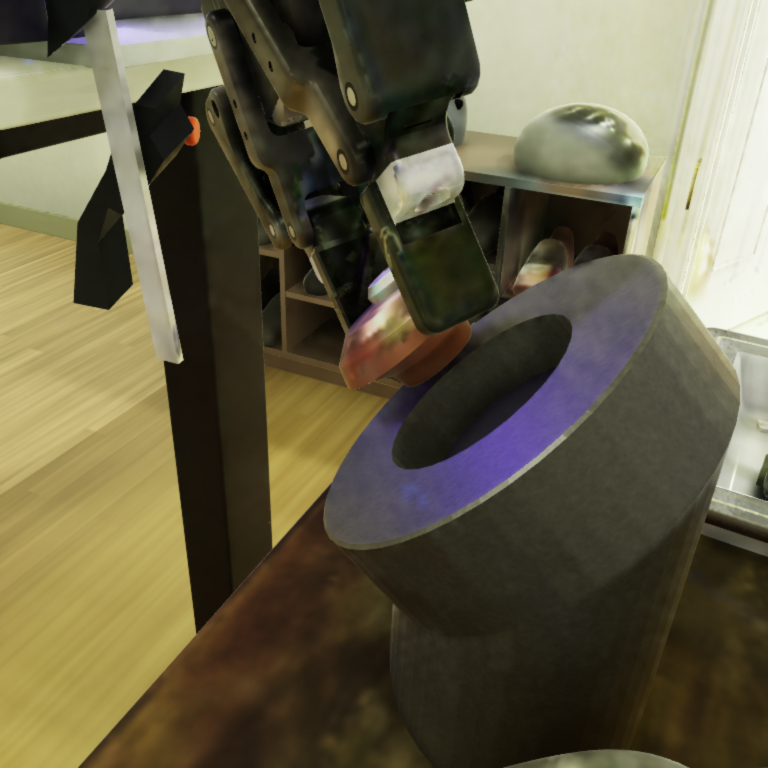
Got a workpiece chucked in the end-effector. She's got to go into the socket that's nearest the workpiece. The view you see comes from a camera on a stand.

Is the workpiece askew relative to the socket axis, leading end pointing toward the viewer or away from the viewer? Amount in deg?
Toward, 3°
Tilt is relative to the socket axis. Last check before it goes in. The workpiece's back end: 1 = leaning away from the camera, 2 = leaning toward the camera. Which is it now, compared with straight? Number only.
1
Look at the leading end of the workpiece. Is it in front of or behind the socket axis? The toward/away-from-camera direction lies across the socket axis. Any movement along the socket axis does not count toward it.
Behind
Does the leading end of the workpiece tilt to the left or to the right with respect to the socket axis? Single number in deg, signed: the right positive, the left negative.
1
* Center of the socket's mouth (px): [477, 388]
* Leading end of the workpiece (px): [440, 359]
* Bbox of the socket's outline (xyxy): [391, 314, 572, 469]
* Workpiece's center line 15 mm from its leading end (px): [404, 318]
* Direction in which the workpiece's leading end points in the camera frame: [0.66, 0.72, 0.19]
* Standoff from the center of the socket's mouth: 2.2 mm
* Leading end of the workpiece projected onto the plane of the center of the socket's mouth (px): [445, 364]
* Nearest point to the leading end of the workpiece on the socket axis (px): [471, 382]
